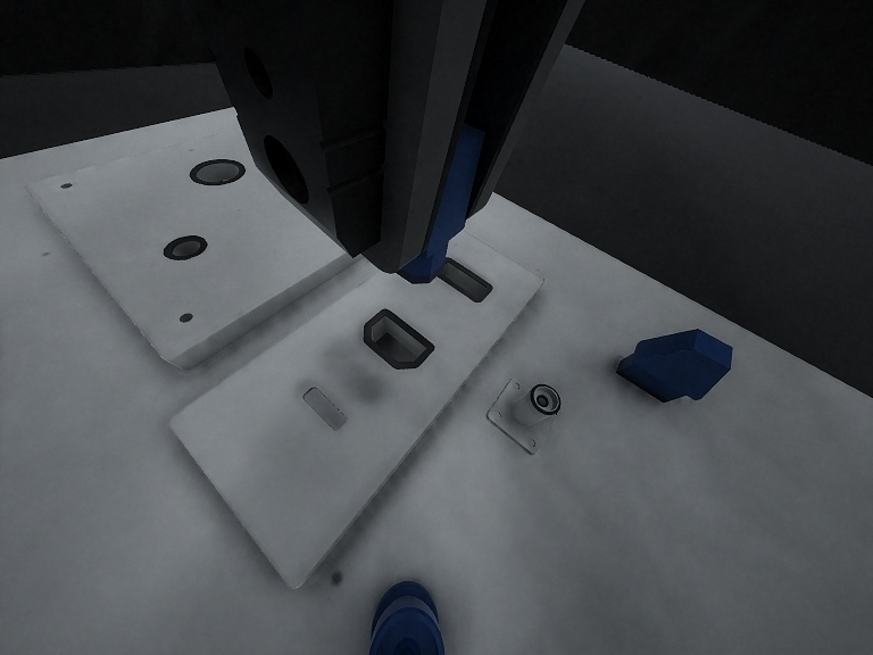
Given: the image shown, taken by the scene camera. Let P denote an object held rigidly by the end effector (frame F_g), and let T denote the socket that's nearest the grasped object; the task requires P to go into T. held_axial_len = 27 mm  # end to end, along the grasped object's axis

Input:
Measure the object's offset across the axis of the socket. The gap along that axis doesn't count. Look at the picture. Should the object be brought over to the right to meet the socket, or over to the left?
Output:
left

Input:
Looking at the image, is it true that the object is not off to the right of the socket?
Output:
No

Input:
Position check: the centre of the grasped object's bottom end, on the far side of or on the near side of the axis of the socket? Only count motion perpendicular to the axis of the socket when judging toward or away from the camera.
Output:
Far side

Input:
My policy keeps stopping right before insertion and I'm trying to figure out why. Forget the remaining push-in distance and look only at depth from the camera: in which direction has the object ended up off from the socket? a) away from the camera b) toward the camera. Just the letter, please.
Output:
a
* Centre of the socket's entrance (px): (395, 340)
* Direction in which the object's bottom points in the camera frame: [-0.11, 0.54, 0.84]
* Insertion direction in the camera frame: [-0.11, 0.52, 0.84]
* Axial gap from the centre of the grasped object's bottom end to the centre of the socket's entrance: 31.5 mm
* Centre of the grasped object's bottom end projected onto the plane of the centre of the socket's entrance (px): (401, 331)
